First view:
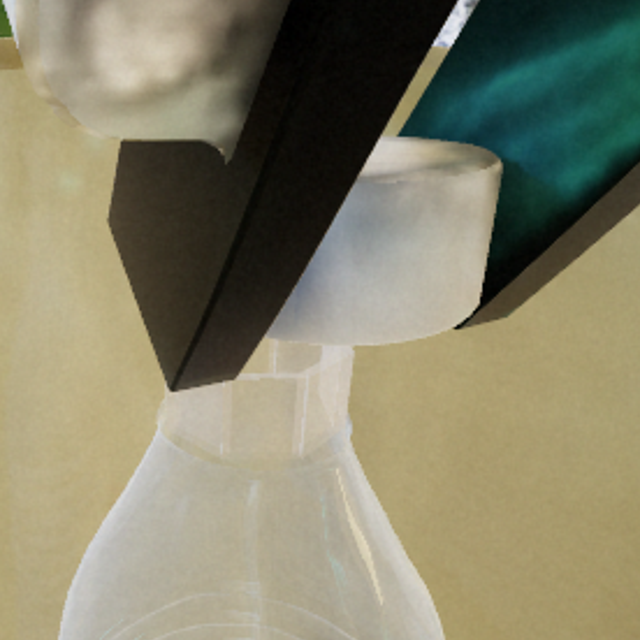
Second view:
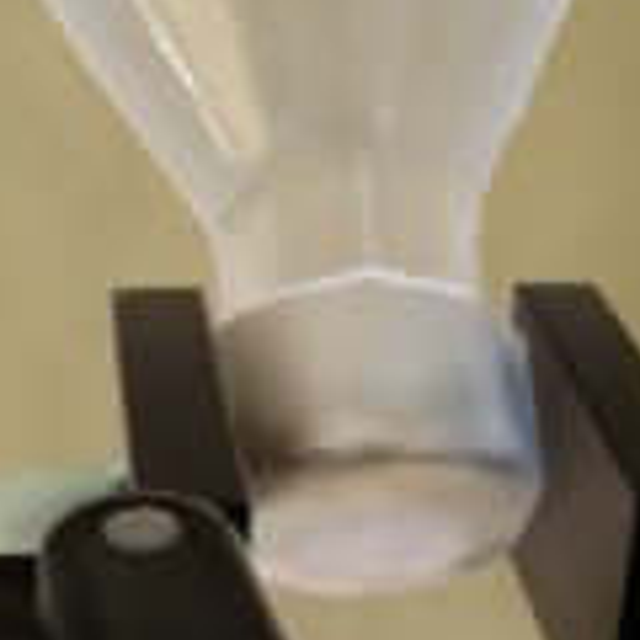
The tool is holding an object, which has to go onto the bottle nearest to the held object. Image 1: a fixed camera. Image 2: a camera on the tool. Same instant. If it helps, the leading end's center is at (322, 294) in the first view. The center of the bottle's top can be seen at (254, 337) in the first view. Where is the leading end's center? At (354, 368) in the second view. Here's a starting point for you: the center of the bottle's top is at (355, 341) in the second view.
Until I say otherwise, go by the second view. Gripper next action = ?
Move the object 10.1 mm to the far side. Then push it straight on.
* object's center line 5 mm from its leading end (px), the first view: (326, 246)
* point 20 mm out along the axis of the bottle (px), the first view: (261, 166)
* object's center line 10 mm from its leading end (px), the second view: (364, 480)
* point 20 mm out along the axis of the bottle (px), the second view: (372, 552)
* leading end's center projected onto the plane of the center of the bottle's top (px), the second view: (346, 279)
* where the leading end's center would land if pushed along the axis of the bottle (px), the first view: (315, 367)
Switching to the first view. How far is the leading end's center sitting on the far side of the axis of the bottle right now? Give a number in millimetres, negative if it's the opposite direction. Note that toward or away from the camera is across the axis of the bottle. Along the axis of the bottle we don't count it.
-7.2
